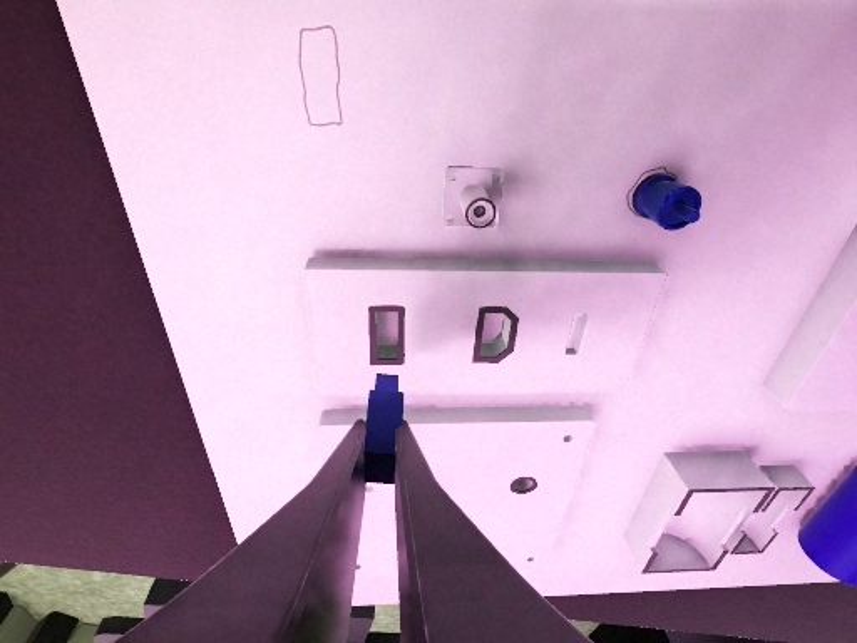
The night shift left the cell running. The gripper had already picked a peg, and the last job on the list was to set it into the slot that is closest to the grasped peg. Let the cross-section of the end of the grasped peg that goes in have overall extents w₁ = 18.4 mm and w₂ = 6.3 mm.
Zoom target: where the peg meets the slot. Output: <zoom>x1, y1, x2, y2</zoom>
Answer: <zoom>280, 260, 520, 500</zoom>
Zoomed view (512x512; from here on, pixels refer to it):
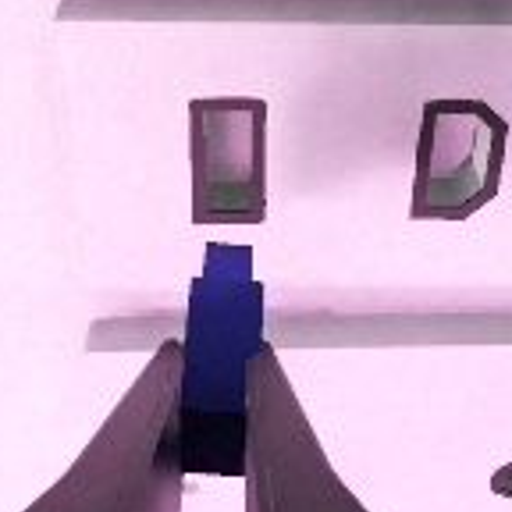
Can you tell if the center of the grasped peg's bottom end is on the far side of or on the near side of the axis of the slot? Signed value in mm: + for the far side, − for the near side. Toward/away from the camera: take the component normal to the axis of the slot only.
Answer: 6
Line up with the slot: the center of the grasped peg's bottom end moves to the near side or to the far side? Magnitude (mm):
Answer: Near side, 6 mm
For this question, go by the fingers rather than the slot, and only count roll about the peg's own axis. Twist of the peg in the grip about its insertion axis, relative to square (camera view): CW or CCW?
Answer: CW
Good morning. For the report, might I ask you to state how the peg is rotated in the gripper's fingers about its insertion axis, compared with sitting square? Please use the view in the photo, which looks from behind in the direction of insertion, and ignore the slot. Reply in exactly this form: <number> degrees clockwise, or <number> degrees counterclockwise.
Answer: 5 degrees clockwise
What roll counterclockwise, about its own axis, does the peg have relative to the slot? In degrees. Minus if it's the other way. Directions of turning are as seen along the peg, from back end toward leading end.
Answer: -6
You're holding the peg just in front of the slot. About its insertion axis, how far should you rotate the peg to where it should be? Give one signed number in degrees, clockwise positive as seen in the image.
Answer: -6°
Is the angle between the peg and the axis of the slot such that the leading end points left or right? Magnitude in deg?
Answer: Right, 1°
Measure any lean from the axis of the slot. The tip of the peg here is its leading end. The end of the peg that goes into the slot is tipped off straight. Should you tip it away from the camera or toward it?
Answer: toward
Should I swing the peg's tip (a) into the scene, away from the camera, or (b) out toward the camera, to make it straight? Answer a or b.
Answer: b
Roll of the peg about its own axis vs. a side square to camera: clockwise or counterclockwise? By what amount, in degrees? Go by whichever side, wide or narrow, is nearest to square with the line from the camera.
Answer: Clockwise, 3°
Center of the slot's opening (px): (228, 163)
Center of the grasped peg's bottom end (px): (222, 298)
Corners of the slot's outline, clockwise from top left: (203, 110), (252, 110), (251, 212), (205, 212)
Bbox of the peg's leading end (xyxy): [194, 241, 252, 352]
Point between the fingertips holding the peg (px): (213, 360)
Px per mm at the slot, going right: 6.3
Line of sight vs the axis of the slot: 34°
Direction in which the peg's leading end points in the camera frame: [-0.06, -0.45, 0.89]
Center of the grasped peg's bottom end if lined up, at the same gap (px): (225, 265)
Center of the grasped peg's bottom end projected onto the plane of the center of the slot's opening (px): (225, 193)
